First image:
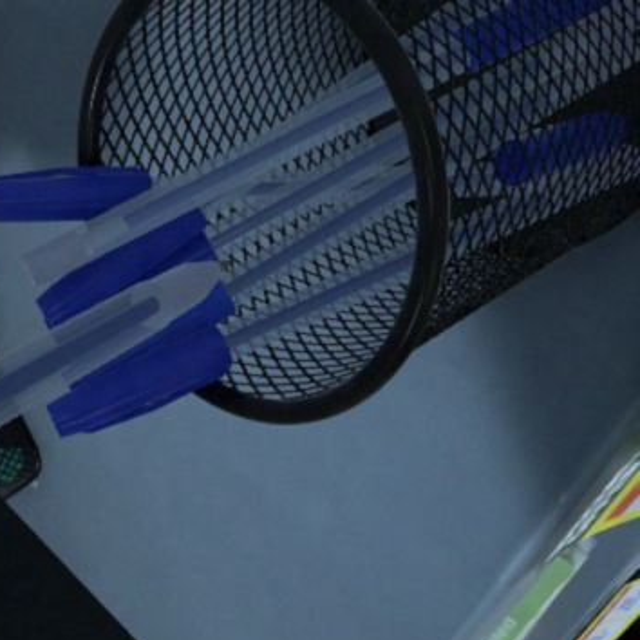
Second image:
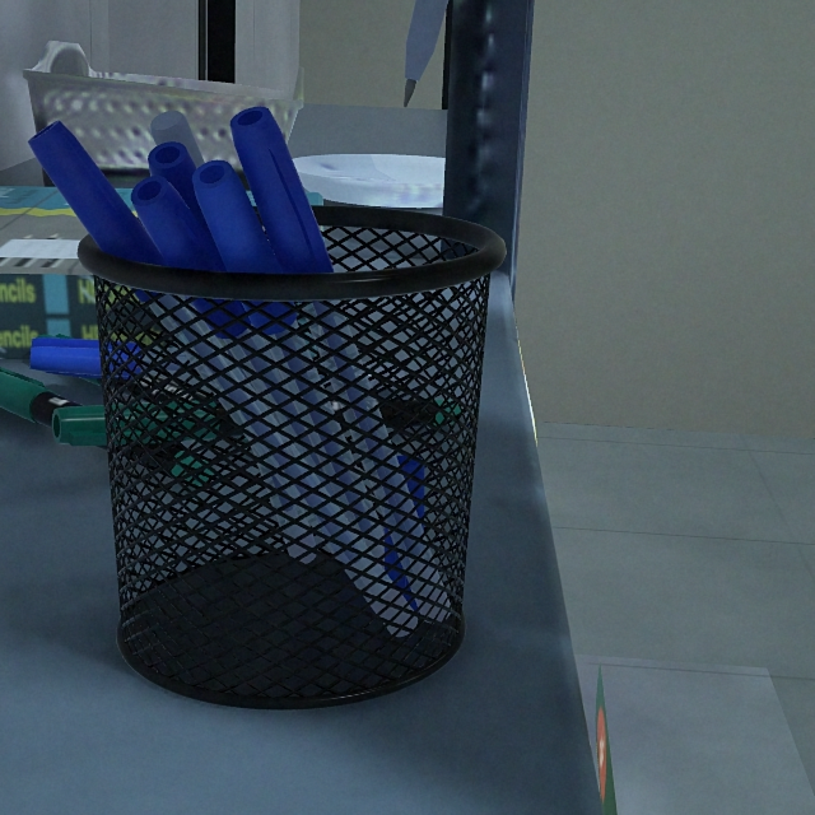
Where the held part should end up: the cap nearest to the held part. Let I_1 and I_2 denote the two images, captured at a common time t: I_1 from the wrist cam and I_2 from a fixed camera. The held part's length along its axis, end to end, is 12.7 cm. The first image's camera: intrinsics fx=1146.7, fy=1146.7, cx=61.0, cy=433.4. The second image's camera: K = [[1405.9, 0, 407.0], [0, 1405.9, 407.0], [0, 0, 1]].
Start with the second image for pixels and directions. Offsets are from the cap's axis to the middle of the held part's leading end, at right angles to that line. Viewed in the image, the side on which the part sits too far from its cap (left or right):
Left
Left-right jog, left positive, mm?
-0.7 mm
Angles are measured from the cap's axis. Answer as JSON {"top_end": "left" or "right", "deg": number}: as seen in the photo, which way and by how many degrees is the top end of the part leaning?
{"top_end": "right", "deg": 14}
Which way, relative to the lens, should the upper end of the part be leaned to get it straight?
Toward the lens
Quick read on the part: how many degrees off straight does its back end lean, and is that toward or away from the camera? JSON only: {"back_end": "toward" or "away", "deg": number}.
{"back_end": "away", "deg": 7}
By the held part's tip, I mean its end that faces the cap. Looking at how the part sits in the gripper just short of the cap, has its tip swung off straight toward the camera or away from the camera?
Its tip has swung 7° toward the camera.
